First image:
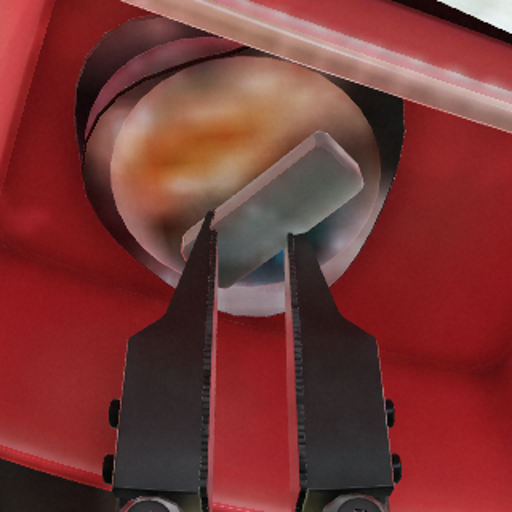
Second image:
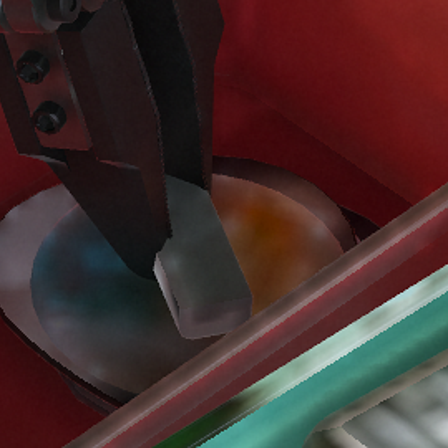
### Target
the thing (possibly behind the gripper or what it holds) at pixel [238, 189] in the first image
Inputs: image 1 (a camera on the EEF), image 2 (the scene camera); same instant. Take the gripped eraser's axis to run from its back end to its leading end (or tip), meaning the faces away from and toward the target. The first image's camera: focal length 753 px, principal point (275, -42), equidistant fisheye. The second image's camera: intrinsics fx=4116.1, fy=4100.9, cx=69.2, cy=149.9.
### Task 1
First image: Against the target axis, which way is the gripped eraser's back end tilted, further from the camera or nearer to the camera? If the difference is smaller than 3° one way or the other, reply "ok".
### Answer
ok

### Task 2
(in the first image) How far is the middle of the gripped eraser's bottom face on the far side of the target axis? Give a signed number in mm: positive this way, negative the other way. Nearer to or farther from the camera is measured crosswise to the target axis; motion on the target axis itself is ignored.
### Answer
-0.3
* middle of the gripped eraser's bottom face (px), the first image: (269, 200)
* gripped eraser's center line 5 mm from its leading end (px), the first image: (270, 214)
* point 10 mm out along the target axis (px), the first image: (238, 217)
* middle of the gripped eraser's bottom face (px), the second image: (186, 265)
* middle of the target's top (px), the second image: (197, 264)
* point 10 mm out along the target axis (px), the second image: (199, 221)
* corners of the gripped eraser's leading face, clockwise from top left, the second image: (122, 200), (190, 188), (252, 333), (182, 346)
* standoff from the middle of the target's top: 5.1 mm
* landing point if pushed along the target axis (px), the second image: (185, 287)
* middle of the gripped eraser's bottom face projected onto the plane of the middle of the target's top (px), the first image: (268, 187)

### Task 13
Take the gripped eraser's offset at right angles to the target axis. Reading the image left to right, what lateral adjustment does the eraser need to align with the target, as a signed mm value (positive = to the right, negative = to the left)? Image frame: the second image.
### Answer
+1.9 mm

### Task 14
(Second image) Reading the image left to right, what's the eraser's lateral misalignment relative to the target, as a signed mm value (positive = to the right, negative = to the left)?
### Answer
-1.9 mm
